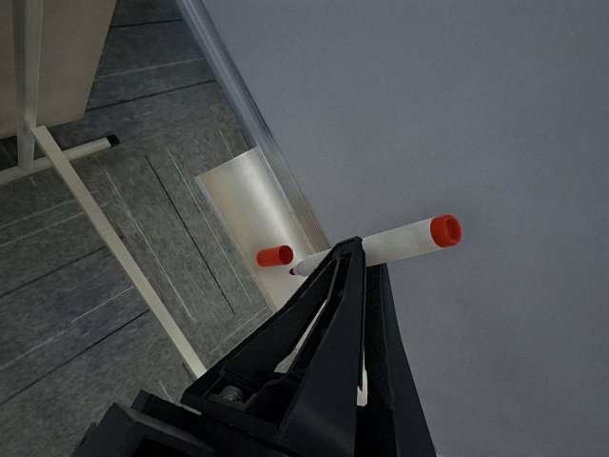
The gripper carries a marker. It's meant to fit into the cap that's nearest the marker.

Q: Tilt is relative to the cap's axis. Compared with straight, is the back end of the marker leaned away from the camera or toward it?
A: Toward the camera
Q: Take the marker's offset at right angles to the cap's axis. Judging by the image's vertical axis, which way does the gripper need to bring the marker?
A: Up
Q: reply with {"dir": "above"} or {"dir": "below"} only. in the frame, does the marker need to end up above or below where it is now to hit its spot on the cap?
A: {"dir": "above"}
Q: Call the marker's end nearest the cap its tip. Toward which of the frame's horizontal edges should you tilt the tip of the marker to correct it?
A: Toward the top edge
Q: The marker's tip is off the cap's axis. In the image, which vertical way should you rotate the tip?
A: Up
